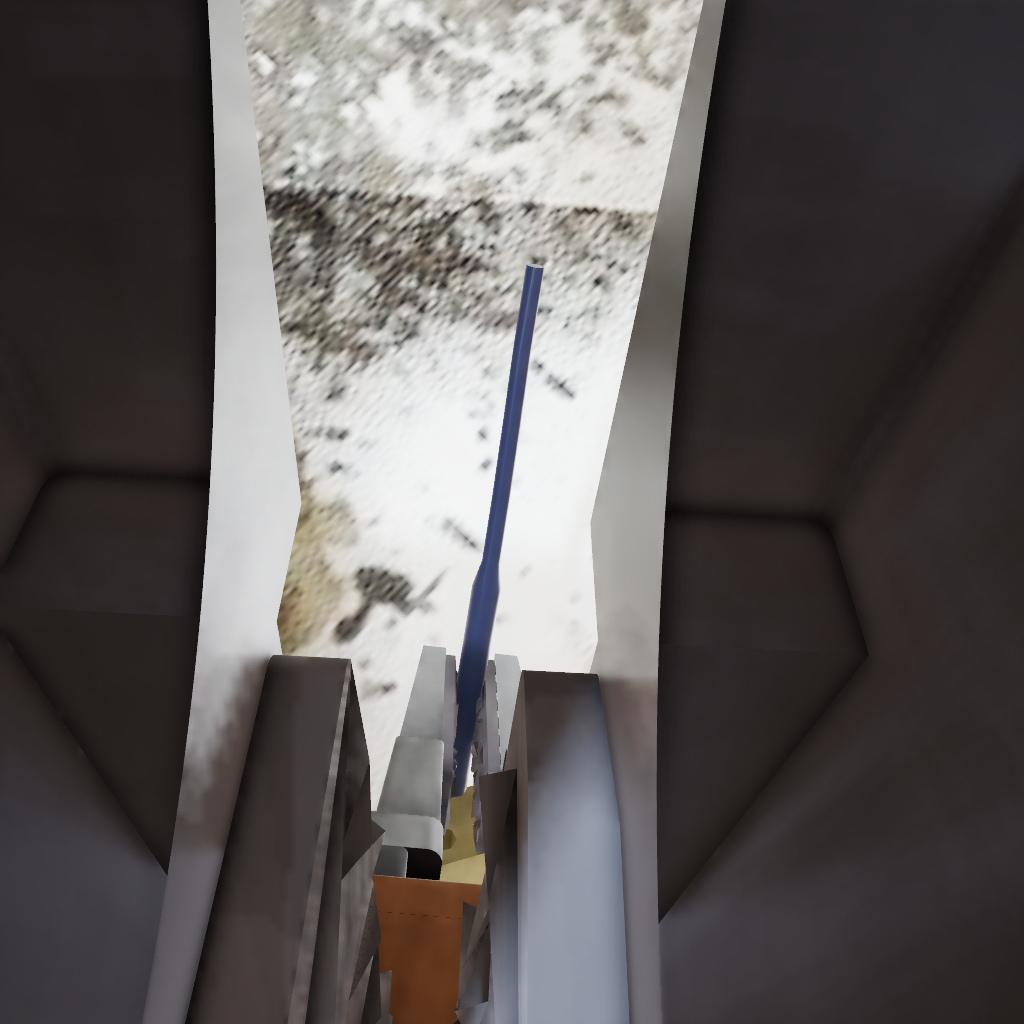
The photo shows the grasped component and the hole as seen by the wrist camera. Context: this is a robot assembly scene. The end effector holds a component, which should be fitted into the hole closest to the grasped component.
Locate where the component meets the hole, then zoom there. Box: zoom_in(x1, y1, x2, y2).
zoom_in(320, 620, 560, 860)
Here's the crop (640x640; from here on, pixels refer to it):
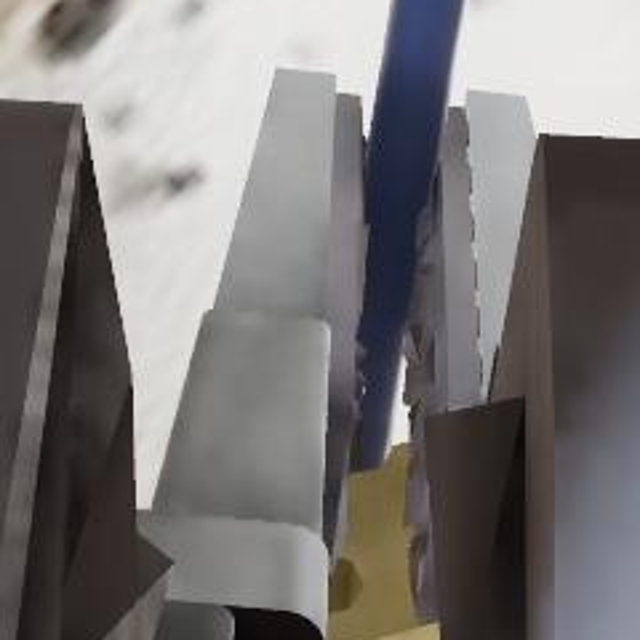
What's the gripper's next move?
Tilt the component's tail end 5° left, pivoting on its leading end. Move the component 2.2 mm left and 4.0 mm closer to the camera. Then slide it straight in.
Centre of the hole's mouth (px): [319, 584]
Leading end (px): [355, 448]
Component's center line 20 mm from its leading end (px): [390, 229]
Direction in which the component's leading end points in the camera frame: [-0.15, 0.89, 0.42]
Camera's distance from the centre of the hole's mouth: 19.7 cm
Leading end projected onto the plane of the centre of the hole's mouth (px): [350, 544]
